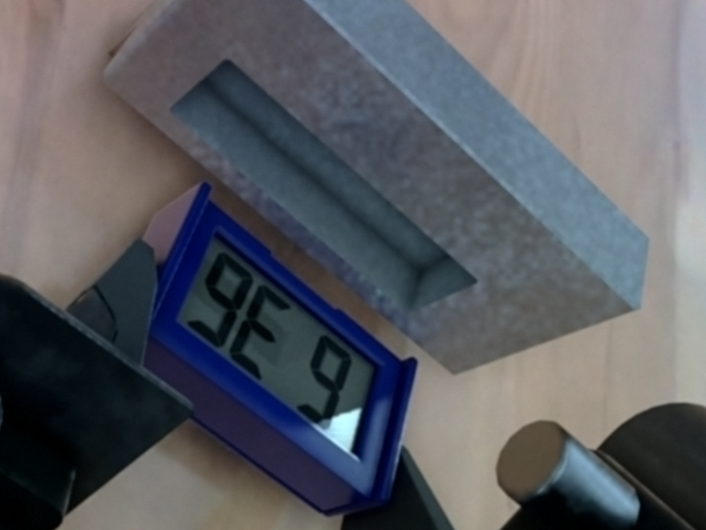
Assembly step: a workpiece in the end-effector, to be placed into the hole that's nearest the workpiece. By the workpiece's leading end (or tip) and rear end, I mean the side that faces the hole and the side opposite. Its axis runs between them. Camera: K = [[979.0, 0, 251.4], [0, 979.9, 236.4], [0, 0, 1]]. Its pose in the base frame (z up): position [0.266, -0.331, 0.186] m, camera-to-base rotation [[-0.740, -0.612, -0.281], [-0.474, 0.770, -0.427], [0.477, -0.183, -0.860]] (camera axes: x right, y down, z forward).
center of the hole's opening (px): (325, 196)
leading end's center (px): (291, 288)
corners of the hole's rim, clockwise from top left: (167, 110), (226, 57), (480, 282), (408, 314)
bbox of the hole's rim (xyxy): [167, 57, 480, 314]
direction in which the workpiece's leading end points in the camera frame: [0.28, -0.71, 0.65]
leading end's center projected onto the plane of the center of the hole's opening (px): (296, 276)
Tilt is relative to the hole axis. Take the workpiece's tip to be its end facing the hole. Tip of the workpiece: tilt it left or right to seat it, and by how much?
Right by 3°
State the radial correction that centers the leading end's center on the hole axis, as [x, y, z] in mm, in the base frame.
[11.8, -5.6, 22.3]
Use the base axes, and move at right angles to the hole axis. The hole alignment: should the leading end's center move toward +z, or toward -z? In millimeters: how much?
+z, 22.3 mm
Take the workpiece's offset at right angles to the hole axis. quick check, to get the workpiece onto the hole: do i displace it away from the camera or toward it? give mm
toward the camera, 25.8 mm
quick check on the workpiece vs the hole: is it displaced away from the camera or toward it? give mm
away from the camera, 25.8 mm
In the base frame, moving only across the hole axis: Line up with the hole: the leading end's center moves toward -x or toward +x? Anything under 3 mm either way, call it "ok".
+x
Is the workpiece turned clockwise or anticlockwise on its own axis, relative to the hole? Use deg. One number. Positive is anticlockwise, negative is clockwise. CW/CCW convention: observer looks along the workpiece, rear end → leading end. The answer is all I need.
-3
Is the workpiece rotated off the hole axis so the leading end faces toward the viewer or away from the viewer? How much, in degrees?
away, 2 degrees
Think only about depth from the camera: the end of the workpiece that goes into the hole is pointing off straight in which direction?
Away from the camera
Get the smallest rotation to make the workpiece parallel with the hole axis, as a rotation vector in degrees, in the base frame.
[-3, 1, -2]
